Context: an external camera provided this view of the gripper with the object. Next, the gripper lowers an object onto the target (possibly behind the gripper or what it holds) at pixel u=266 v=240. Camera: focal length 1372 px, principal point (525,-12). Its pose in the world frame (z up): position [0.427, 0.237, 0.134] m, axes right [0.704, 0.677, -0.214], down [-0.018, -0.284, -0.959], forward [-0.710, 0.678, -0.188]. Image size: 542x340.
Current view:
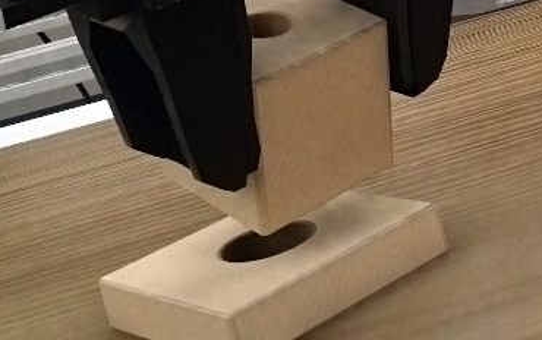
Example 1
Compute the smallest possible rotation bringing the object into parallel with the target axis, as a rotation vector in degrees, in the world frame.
[-2, -19, 0]
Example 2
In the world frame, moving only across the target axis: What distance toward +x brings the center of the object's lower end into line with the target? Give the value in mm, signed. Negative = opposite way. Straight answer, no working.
0.2
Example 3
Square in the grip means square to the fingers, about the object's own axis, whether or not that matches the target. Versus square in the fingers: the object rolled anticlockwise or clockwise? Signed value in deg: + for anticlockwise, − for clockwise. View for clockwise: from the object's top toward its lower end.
0
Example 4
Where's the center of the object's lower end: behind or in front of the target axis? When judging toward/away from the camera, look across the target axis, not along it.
behind
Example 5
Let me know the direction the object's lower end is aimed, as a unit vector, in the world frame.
[-0.32, 0.04, -0.95]
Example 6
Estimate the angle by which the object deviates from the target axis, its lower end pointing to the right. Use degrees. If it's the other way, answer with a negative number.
-8
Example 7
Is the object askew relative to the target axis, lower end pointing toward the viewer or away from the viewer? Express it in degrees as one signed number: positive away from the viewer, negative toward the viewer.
17
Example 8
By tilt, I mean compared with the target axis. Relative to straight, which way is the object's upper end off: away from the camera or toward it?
Its upper end is off toward the camera.
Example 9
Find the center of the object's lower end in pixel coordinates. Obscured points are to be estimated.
(279,168)
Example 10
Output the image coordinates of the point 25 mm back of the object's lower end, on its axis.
(268,47)
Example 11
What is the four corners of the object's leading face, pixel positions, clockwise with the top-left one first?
(160,174), (292,108), (397,163), (264,239)
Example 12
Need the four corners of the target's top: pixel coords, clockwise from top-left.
(93,279), (297,181), (439,201), (226,316)
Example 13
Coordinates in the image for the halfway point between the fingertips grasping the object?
(298,125)
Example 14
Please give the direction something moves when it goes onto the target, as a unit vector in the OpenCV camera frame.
[0.21, 0.96, 0.19]
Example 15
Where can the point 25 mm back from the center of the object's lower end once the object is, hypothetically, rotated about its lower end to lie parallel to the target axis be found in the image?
(244,37)
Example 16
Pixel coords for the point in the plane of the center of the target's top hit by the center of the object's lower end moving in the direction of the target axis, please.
(294,226)
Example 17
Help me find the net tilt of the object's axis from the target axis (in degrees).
19°
